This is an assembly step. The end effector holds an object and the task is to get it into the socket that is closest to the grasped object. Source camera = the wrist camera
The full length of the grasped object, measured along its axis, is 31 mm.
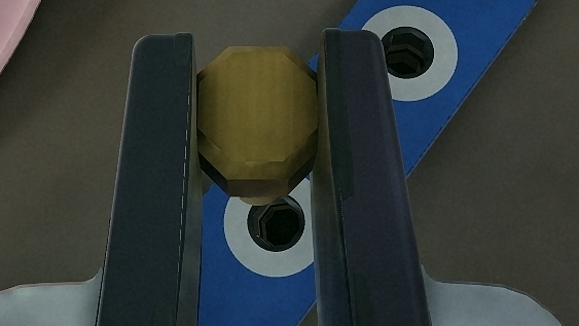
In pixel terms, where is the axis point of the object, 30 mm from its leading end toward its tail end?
(257, 107)
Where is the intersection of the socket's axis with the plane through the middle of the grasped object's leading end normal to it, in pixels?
(252, 203)
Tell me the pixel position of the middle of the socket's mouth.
(275, 221)
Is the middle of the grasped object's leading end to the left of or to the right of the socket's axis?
right
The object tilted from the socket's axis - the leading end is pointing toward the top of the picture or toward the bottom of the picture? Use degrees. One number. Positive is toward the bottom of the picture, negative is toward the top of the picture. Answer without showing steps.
8
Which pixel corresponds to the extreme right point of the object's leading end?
(282, 183)
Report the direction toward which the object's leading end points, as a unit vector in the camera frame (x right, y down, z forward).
[0.00, 0.43, 0.90]
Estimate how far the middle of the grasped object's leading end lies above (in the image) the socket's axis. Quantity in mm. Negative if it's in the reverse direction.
3.0
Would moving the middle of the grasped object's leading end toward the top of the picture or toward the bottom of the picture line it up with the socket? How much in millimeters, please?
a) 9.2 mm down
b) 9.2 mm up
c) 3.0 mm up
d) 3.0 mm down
d
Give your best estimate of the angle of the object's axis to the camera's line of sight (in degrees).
16°
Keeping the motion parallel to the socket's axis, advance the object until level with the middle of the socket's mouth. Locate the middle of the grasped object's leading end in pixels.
(279, 206)
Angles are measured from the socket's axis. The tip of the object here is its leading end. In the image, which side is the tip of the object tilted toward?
Left
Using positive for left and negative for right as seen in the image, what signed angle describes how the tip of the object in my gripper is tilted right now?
7°
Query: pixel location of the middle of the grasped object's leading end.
(257, 182)
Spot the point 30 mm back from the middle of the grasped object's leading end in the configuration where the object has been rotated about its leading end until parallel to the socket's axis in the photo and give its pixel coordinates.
(223, 146)
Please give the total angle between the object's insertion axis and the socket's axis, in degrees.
11°
